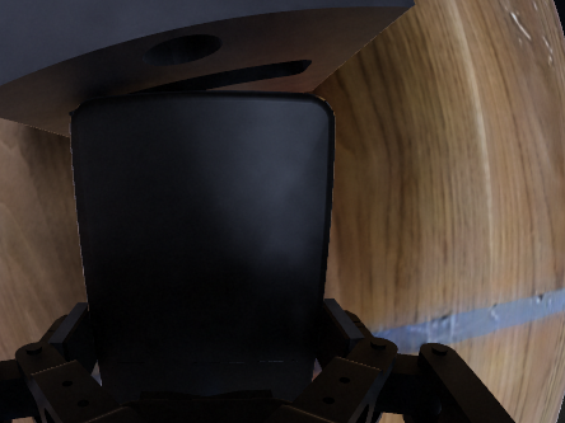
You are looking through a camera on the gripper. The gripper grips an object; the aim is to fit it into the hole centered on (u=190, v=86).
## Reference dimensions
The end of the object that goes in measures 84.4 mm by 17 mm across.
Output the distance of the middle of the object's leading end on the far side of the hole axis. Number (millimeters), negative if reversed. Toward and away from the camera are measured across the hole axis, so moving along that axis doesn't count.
-17.9
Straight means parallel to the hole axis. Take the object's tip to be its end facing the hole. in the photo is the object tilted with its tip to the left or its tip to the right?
right
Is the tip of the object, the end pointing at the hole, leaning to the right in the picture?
Yes
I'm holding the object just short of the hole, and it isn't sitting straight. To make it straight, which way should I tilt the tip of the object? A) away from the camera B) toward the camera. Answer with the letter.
A
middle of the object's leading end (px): (202, 91)
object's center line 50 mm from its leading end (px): (204, 242)
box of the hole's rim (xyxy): [64, 58, 315, 121]
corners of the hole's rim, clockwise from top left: (64, 112), (315, 58), (301, 74), (83, 121)
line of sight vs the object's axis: 84°
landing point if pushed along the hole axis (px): (197, 70)
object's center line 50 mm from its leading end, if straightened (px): (235, 243)
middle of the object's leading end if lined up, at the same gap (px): (194, 105)
